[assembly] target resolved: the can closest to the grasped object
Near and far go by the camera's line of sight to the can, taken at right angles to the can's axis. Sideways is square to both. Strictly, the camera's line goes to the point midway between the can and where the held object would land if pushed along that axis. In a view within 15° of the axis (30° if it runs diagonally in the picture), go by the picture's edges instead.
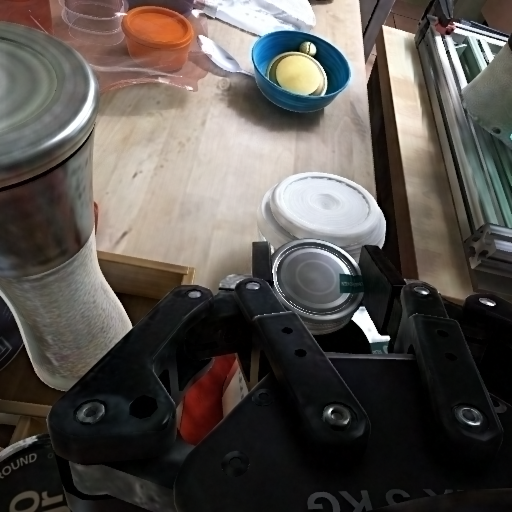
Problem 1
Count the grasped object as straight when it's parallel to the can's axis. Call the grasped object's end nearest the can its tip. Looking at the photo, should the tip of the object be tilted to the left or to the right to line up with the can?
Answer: To the left.
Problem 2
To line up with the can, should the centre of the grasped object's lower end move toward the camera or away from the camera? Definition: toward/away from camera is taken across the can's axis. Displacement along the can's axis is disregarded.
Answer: toward
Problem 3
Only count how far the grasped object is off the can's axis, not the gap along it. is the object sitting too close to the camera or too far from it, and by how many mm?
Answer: too far from the camera, 11.3 mm
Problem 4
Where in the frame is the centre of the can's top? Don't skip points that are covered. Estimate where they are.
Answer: [331, 349]
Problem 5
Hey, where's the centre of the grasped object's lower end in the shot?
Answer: [309, 292]
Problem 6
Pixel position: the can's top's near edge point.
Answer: [306, 382]
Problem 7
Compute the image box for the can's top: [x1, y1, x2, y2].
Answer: [289, 309, 373, 394]
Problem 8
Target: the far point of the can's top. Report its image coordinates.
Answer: [354, 320]
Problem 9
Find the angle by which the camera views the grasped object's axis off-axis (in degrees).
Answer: 34°
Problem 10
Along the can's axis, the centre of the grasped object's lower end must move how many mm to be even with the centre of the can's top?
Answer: 6.1 mm
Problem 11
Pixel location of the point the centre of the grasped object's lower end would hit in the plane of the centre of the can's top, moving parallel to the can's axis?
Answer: [305, 298]
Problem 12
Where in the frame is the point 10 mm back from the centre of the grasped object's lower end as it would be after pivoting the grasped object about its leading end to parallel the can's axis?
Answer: [317, 281]
